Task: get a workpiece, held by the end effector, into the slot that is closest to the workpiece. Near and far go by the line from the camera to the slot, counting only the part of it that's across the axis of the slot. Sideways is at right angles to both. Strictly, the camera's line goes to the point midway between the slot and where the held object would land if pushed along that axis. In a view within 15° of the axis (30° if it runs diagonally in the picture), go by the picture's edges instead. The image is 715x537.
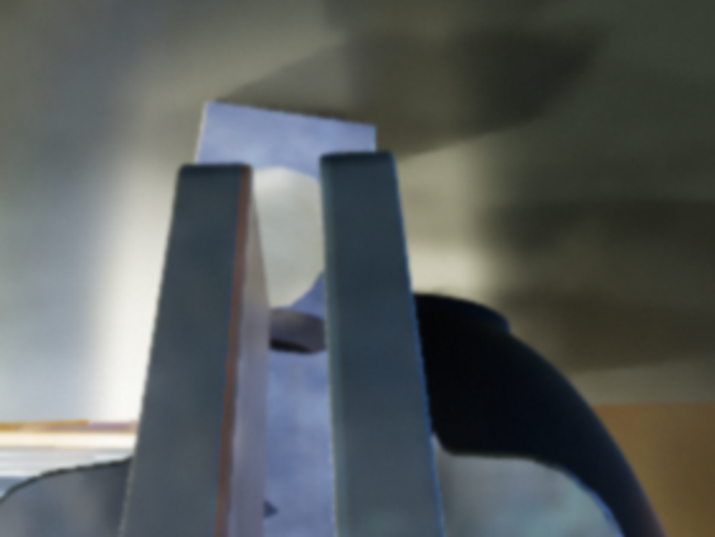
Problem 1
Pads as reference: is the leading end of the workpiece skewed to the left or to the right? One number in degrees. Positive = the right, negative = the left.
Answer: -6

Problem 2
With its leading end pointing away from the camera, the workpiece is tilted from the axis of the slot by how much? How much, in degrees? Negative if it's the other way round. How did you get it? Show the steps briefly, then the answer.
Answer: Leading end at [268, 305]
20 mm back along its center line: [280, 175]
If it were straight, that would be at [293, 232]
The difference has a component of 53.4 px further from the camera
At about 10.0 px/mm, that's 53.4 / 10.0 = 5.3 mm
Its rear end leans asin(5.3 / 20) = 15° that way, so its leading end points nearer to the camera
So: -15

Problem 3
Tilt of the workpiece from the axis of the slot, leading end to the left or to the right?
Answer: right
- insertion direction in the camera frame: [-0.10, 0.55, 0.83]
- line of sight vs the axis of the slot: 18°
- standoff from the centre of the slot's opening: 7.7 mm
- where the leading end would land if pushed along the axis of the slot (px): [260, 326]
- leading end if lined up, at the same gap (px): [282, 307]
